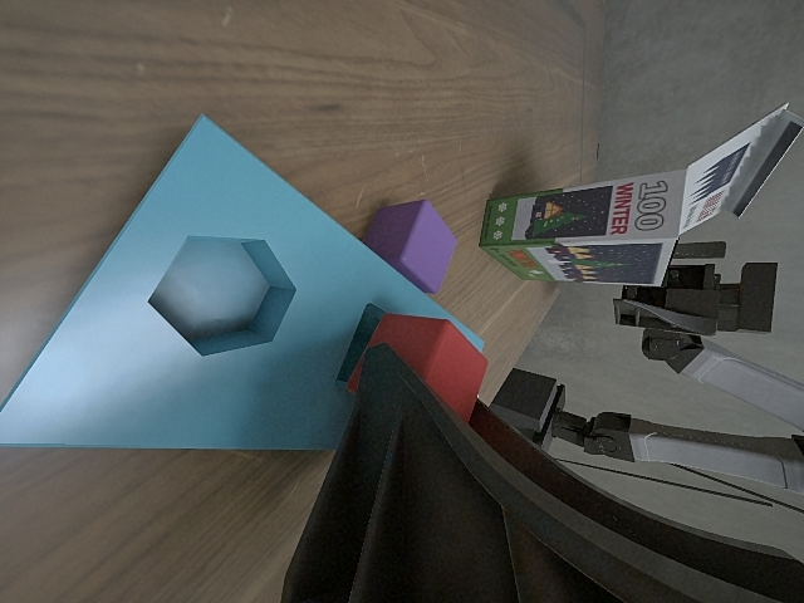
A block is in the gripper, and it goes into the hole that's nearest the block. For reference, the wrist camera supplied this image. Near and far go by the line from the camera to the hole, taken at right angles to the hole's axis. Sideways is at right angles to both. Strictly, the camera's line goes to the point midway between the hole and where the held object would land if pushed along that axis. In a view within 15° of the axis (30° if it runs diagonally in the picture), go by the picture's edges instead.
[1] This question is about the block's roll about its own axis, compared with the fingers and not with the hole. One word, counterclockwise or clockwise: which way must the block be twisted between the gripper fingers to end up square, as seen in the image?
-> counterclockwise

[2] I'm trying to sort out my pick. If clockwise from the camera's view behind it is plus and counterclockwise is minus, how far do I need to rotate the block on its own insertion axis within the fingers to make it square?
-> -9°

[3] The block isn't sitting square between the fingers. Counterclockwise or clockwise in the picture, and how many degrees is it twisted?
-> Clockwise, 9°

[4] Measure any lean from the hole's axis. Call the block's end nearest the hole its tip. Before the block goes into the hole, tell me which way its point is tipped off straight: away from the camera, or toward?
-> Away

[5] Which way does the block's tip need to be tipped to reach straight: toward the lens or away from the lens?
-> Toward the lens, by 5°.

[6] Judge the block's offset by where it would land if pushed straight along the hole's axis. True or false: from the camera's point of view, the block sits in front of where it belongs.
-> False

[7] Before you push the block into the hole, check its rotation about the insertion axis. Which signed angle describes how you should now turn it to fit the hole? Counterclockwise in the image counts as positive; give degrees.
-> +9°

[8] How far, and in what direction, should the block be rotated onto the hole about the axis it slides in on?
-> 9 degrees counterclockwise

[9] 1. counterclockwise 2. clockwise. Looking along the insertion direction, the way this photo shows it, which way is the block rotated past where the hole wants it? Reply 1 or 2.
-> 2

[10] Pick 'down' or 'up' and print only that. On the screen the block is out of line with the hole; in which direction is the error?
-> down
